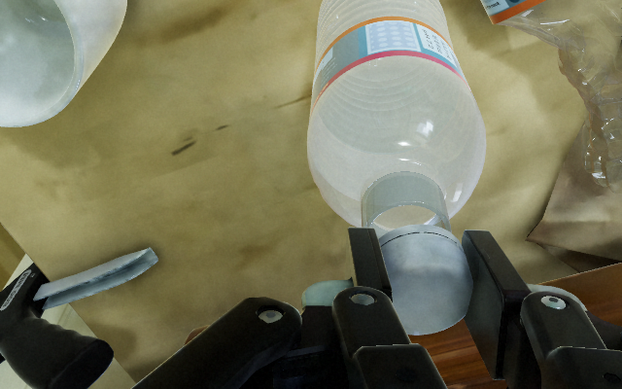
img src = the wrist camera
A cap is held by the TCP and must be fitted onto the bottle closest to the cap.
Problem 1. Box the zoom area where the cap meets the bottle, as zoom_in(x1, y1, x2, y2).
zoom_in(280, 130, 500, 350)
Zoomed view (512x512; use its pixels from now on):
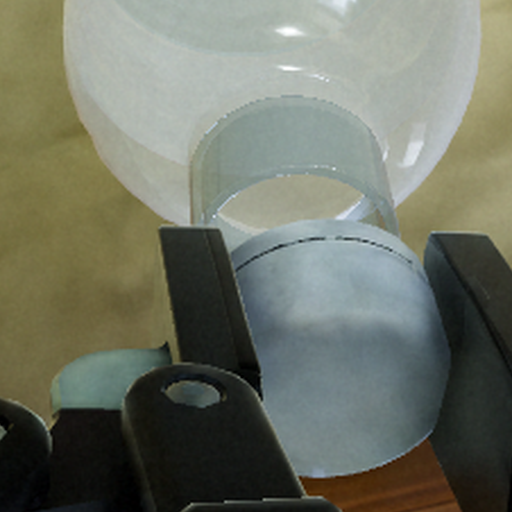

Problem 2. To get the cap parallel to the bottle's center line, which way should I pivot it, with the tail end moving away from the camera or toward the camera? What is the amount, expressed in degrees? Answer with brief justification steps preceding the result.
If it were straight, the cap would be seen about 41° from end-on
It's seen about 43° from end-on
Its tail end leans 43 - 41 = 2° away from the camera, so its leading end points toward the camera
Answer: toward, 2°

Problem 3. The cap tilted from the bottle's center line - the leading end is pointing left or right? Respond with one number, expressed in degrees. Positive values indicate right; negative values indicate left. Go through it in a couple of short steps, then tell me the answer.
Leading end at (312, 305)
10 mm back along its center line: (327, 366)
If it were straight, that would be at (320, 365)
The difference has a component of 6.1 px right
At about 9.22 px/mm, that's 6.1 / 9.22 = 0.7 mm
Its tail end leans asin(0.7 / 10) = 4° that way, so its leading end points left
Answer: -4

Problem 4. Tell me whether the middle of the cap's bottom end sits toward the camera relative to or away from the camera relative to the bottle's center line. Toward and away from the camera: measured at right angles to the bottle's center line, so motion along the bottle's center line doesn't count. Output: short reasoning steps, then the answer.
Leading end at (312, 305), bottle at (295, 249)
Gap along the axis ≈ 16.1 mm
Pushed straight on, it lands at (301, 221)
Its miss has a component of 27.3 px toward the camera
Scale that way ≈ 6.3 px/mm
Offset = 27.3 / 6.3 = 4.3 mm
Answer: toward
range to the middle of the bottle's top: 18.9 cm
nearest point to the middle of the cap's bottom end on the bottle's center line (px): (306, 334)
